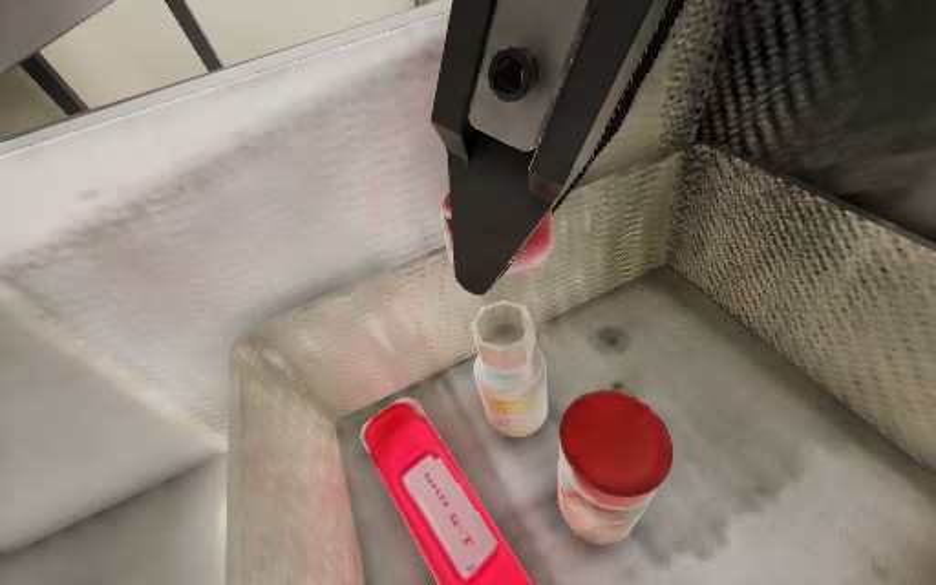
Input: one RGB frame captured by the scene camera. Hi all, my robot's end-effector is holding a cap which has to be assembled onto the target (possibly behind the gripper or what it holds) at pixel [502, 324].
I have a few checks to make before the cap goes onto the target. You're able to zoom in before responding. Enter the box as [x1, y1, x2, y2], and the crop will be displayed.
[390, 190, 600, 400]
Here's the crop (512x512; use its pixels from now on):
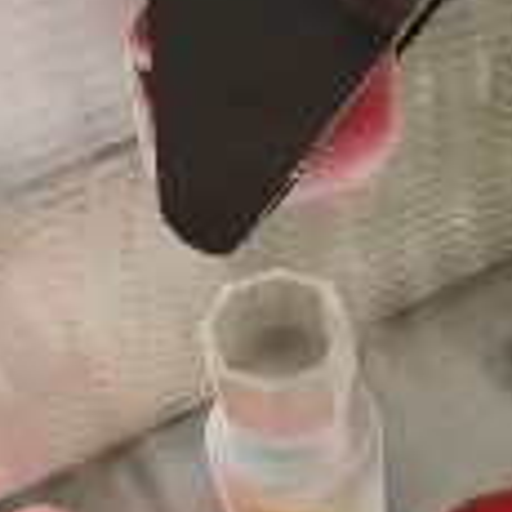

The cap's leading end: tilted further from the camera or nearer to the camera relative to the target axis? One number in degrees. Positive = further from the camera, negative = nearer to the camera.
-16

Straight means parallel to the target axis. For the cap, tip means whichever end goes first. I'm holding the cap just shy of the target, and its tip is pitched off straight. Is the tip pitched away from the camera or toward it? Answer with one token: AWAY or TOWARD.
TOWARD

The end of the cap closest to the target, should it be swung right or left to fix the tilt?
It should be swung right.

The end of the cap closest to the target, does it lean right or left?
It leans left.
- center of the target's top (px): (274, 326)
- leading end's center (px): (266, 146)
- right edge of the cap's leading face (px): (392, 133)
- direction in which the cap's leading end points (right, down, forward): [0.11, 0.84, 0.54]
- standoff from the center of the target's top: 28.4 mm
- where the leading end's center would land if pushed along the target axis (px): (293, 329)
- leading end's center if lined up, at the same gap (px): (243, 144)
